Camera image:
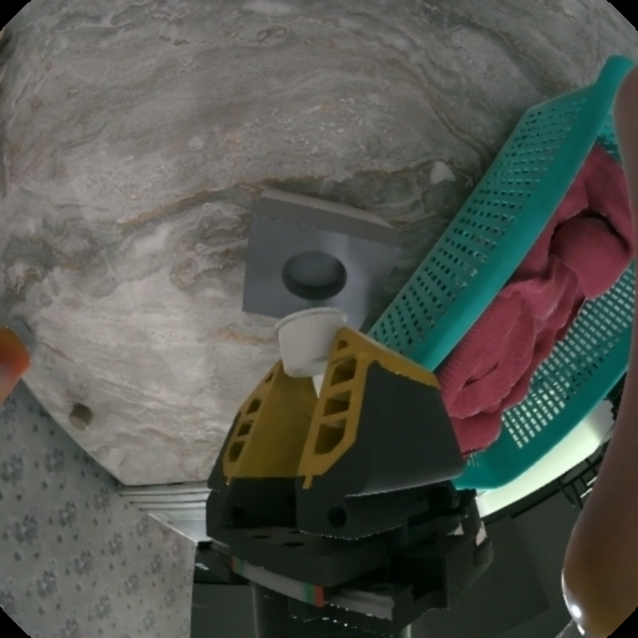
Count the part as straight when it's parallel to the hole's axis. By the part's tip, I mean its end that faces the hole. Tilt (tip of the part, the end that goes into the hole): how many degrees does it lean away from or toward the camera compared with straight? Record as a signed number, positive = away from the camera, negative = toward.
-18.7°

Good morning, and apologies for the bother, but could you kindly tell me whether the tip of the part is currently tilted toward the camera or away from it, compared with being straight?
Toward

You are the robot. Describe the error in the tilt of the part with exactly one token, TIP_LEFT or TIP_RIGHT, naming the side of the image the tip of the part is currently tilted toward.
TIP_LEFT

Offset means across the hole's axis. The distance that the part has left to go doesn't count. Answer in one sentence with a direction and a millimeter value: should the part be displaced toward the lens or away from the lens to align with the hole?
It should be displaced 6.8 mm away from the lens.
